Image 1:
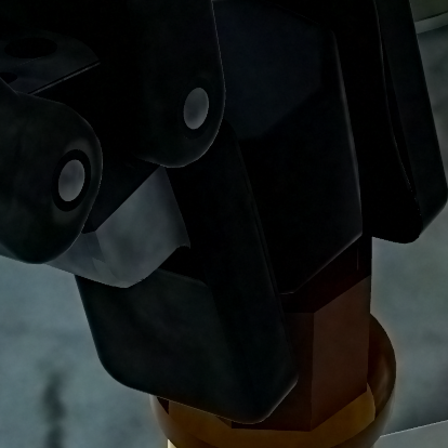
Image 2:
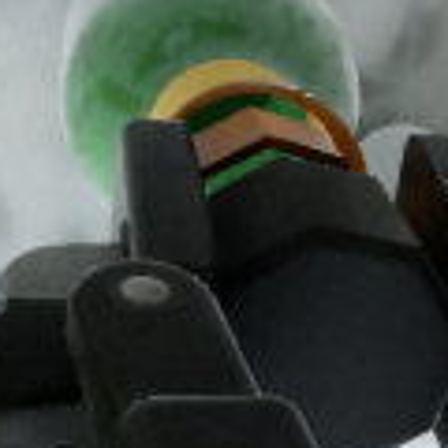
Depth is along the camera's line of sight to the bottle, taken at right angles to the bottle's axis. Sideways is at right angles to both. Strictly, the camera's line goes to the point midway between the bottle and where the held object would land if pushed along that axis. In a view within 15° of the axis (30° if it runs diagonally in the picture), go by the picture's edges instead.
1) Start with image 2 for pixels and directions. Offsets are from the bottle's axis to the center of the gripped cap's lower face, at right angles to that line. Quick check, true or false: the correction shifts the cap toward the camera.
True

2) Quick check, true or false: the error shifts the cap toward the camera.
False

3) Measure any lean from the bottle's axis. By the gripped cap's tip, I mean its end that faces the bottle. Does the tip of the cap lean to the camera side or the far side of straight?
It leans to the camera side, by 9°.

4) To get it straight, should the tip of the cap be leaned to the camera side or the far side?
Lean it 9° to the far side.
